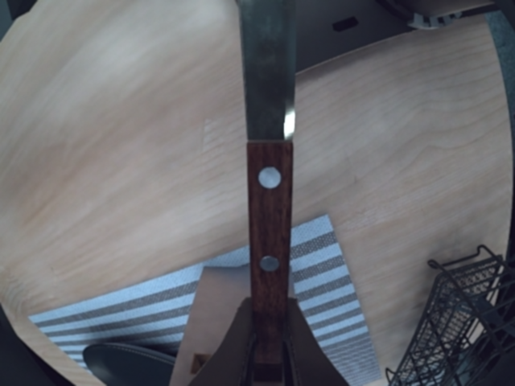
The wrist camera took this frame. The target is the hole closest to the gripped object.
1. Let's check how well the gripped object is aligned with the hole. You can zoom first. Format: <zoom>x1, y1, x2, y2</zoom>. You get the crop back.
<zoom>190, 256, 320, 386</zoom>
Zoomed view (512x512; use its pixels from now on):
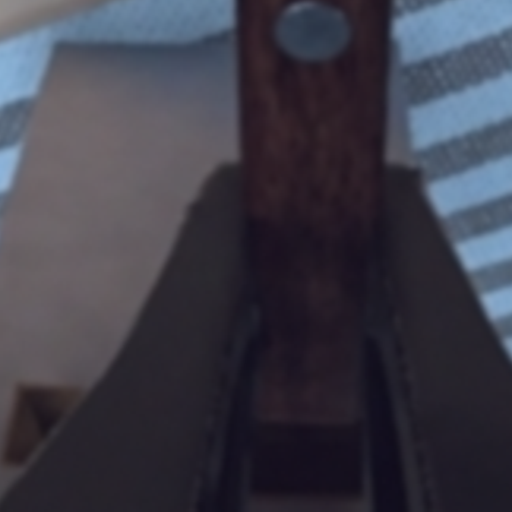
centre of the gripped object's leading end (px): [309, 391]
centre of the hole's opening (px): [310, 437]
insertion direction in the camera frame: [0.04, 0.92, 0.40]
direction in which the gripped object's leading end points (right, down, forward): [0.02, 0.92, 0.40]
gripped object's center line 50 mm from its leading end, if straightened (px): [303, 106]
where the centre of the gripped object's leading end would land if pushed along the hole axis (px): [309, 419]
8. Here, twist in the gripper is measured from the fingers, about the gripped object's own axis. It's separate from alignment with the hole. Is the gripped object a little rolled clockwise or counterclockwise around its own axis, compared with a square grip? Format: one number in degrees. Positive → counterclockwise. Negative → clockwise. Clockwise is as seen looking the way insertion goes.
-2
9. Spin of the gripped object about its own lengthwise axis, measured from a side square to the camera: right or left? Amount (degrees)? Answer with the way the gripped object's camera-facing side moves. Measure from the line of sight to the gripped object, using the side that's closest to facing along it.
left, 2 deg
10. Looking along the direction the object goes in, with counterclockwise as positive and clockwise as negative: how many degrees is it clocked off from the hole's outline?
-3°
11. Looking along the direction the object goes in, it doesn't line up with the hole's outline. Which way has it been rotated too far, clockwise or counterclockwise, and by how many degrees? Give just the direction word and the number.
clockwise 3
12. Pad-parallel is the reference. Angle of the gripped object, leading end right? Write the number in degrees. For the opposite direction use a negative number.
0
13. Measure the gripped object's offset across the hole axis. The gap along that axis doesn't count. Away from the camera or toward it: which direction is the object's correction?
Toward the camera.
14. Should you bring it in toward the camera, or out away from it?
In toward the camera
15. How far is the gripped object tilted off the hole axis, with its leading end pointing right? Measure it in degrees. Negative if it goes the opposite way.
-1
